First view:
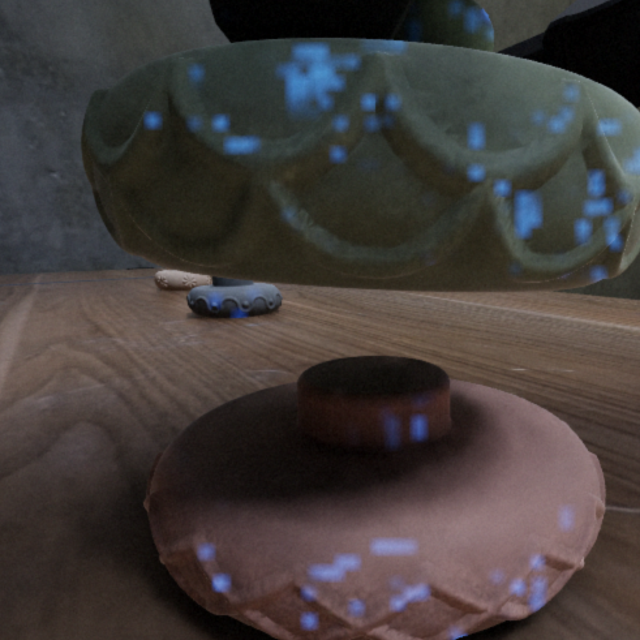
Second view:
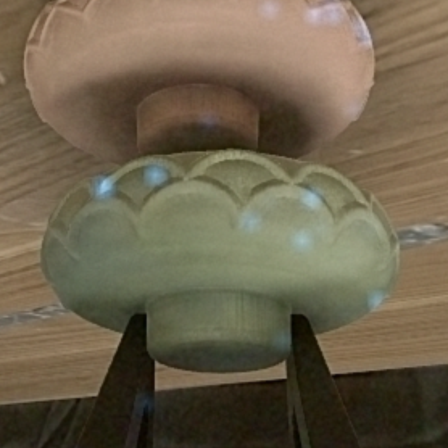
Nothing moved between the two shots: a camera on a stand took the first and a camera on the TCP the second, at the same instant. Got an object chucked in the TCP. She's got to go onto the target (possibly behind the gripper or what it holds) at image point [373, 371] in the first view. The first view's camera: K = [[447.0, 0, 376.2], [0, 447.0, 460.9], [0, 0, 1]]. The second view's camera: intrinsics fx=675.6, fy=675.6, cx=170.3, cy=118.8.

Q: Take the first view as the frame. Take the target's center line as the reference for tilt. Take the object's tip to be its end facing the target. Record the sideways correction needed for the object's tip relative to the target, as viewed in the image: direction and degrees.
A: Right, 3°

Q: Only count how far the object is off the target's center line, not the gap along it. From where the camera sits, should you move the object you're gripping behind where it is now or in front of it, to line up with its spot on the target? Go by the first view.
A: Behind

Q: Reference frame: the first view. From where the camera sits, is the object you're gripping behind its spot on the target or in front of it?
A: In front
